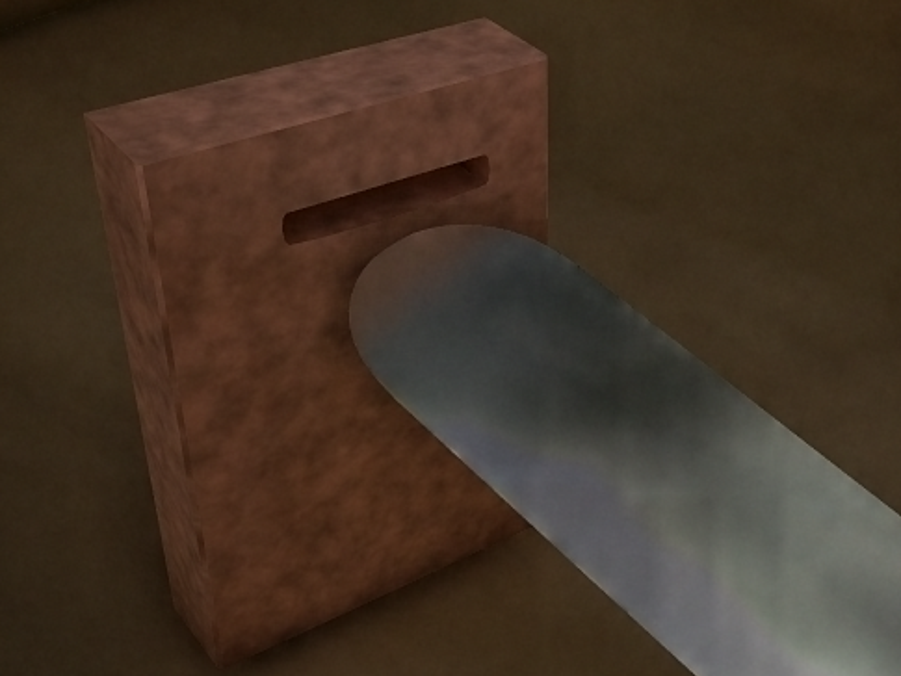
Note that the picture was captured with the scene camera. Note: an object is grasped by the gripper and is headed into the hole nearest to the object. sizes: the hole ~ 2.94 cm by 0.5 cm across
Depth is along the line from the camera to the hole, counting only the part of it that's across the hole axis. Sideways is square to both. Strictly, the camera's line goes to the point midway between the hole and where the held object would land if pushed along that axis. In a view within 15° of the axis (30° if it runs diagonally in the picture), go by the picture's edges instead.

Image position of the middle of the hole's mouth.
x=390, y=200
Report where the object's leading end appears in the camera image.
x=390, y=247
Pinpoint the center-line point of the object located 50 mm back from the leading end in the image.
x=663, y=476
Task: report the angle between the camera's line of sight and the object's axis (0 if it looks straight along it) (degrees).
50°
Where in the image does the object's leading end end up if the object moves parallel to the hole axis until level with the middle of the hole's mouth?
x=377, y=236
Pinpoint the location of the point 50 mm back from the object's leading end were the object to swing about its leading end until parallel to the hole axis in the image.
x=629, y=449
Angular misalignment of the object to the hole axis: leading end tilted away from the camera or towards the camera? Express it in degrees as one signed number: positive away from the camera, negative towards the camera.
-10
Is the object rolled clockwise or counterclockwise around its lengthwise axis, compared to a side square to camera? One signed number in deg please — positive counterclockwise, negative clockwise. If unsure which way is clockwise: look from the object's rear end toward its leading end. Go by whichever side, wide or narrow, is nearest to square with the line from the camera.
-24
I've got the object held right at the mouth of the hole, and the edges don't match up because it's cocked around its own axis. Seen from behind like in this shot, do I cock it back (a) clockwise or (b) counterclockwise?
a
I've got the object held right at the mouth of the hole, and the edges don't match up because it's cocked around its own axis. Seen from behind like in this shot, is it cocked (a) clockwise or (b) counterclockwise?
b
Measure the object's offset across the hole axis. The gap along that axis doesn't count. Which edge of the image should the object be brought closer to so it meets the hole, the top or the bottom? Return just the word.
top
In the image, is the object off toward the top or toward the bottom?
Bottom
